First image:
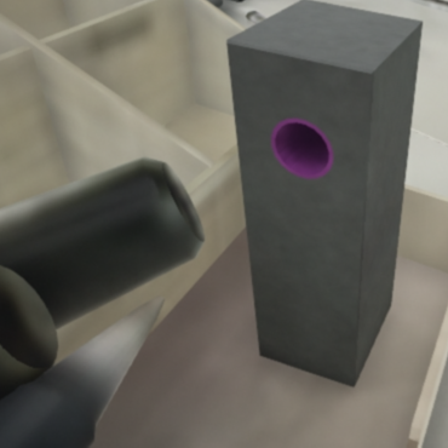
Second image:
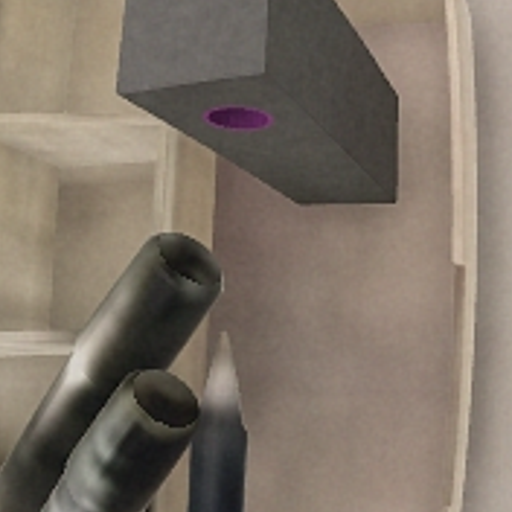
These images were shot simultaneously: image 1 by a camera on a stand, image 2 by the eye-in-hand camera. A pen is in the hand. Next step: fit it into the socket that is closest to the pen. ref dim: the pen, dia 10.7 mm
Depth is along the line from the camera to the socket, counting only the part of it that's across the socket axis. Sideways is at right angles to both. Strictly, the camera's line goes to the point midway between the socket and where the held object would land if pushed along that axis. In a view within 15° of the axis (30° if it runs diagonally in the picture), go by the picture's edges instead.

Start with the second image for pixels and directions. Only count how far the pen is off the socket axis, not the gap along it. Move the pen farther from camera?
No
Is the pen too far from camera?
Yes
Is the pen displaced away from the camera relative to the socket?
Yes
